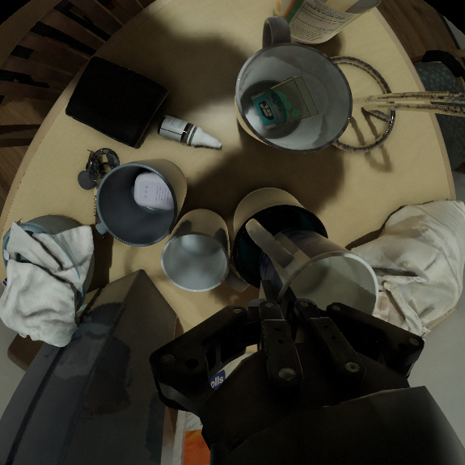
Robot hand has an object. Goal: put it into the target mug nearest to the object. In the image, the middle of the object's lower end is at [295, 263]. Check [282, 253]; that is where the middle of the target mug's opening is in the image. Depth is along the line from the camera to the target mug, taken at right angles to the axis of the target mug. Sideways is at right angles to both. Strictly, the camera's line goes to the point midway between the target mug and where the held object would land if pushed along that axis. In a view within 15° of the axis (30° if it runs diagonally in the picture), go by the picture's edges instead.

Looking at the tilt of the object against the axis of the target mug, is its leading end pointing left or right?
Left

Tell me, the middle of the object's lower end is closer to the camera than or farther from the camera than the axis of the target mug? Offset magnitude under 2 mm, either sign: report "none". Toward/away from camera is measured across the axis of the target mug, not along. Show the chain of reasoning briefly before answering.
Leading end at [295, 263], target mug at [282, 253]
Gap along the axis ≈ 10.6 mm
Pushed straight in, it lands at [292, 258]
Its miss has a component of 8.6 px farther from the camera
Scale that way ≈ 0.81 px/mm
Offset = 8.6 / 0.81 = 10.6 mm
Answer: Farther

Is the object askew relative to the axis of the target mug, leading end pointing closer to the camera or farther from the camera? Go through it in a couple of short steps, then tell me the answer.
Leading end at [295, 263]
50 mm back along its center line: [311, 282]
If it were straight, that would be at [309, 294]
The difference has a component of 9.1 px closer to the camera
At about 0.88 px/mm, that's 9.1 / 0.88 = 10.3 mm
Its back end leans asin(10.3 / 50) = 12° that way, so its leading end points farther from the camera
Answer: Farther
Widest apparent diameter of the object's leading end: 73 px
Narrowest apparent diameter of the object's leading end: 66 px
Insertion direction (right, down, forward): [0.00, -0.56, 0.83]
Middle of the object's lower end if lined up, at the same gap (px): [284, 258]
